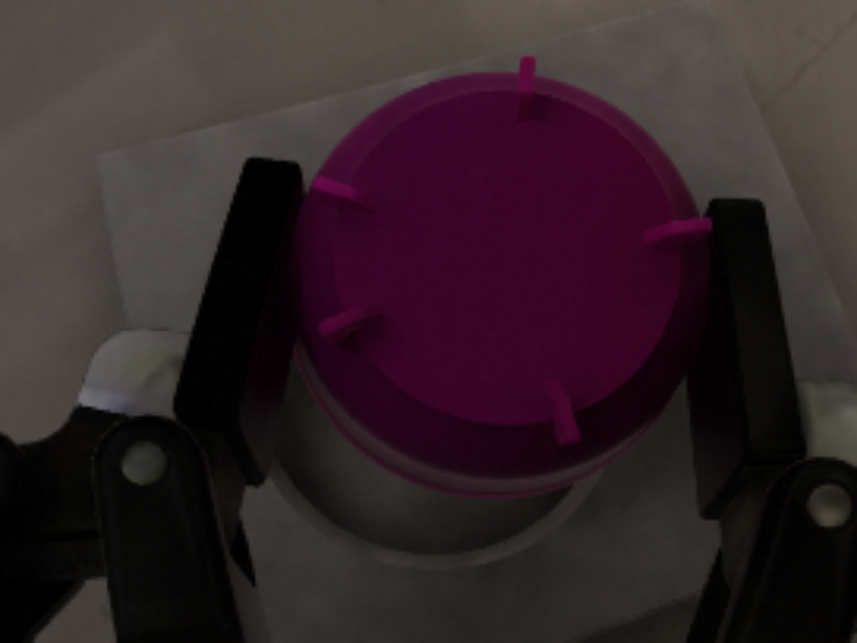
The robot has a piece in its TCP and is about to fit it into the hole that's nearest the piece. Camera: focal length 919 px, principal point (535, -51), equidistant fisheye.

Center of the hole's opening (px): (433, 385)
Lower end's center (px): (492, 295)
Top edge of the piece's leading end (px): (495, 104)
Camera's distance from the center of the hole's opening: 15.8 cm
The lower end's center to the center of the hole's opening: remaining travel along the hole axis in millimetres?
Unclear from nearly end-on: probably 12 to 29 mm. A side view would help.
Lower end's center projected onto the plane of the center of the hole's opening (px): (482, 313)
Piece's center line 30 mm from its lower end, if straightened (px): (512, 260)
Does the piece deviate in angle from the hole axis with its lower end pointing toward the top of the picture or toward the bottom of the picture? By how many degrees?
Down, 1°
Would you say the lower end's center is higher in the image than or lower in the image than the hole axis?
Higher
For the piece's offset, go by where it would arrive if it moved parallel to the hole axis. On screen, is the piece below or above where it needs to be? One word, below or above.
above
